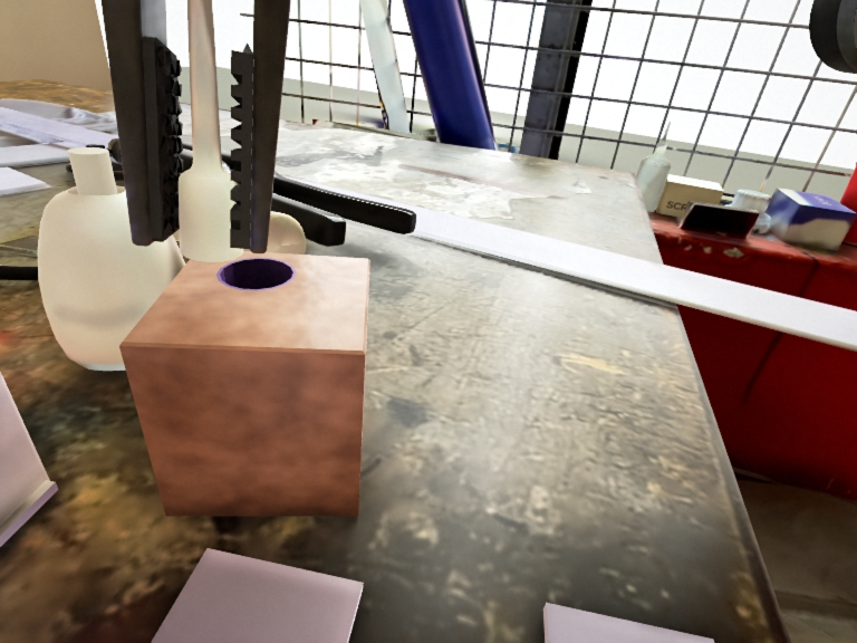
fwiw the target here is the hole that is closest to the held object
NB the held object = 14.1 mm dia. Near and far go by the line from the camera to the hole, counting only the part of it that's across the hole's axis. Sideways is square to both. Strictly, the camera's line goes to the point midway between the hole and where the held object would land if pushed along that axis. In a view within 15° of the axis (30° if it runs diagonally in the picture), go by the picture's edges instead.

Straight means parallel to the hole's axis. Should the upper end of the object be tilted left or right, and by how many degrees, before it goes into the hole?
Left, 4 degrees

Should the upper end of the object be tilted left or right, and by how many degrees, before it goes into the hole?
Left, 4 degrees

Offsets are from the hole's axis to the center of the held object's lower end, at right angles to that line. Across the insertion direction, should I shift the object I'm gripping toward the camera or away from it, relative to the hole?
I should shift it away from the camera.

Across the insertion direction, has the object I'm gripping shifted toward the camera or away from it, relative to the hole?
It has shifted toward the camera.

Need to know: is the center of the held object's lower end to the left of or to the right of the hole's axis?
Left

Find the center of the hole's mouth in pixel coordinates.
(257, 273)

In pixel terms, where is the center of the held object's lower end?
(212, 250)

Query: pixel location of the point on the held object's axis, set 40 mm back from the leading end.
(203, 69)

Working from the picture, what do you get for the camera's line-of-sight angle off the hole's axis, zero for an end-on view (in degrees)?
64°

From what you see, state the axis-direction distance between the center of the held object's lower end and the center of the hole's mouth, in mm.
11.4 mm

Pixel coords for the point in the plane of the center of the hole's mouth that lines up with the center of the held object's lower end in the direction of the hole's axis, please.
(217, 291)
